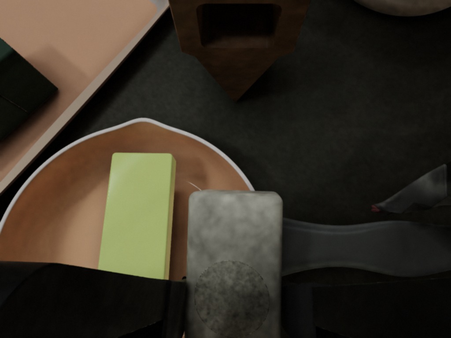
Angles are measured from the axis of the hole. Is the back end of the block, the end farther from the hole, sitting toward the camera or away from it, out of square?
Away from it
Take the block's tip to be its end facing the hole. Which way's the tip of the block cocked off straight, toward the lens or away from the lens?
Toward
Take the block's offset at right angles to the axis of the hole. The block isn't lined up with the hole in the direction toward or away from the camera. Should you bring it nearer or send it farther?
Nearer
